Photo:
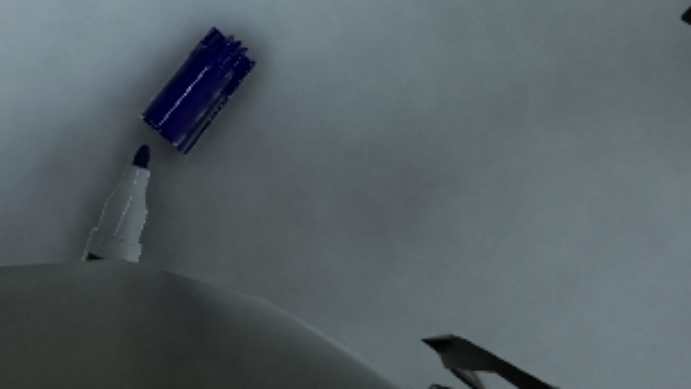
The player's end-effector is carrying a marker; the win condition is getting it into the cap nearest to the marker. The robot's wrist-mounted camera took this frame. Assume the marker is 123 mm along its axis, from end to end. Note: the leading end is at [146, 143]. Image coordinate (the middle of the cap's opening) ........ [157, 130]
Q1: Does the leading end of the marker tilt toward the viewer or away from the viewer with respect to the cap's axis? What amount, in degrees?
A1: away, 3 degrees
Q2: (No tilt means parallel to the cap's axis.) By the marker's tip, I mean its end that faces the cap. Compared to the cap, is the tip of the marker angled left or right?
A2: Left.
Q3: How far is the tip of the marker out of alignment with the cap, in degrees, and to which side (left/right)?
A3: 21 degrees, left
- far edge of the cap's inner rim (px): [156, 131]
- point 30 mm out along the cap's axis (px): [97, 204]
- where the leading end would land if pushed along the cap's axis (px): [159, 128]
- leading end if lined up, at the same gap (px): [145, 145]
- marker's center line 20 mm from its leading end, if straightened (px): [104, 195]
